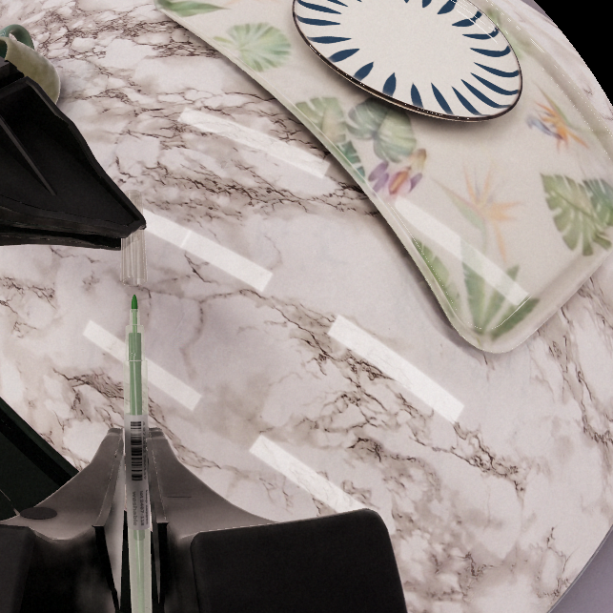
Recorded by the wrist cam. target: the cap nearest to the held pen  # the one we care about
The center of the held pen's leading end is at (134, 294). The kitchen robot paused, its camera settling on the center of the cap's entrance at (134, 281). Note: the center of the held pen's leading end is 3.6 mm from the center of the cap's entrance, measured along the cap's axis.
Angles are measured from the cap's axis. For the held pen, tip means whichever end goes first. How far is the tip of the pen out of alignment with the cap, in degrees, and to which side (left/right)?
2 degrees, right

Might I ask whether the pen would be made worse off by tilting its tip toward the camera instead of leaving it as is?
Yes

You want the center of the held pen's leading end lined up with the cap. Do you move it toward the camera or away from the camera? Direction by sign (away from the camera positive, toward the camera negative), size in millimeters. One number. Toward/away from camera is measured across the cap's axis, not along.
-5.6

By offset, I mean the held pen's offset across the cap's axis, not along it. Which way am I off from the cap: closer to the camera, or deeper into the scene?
Deeper into the scene.

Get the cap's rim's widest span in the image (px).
21 px

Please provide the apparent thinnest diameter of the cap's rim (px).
7 px

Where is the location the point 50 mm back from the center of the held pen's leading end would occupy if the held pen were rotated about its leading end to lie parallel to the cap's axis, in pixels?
(139, 418)

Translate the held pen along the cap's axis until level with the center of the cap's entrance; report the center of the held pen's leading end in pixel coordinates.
(134, 286)

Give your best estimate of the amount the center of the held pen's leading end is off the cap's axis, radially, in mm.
5.6 mm
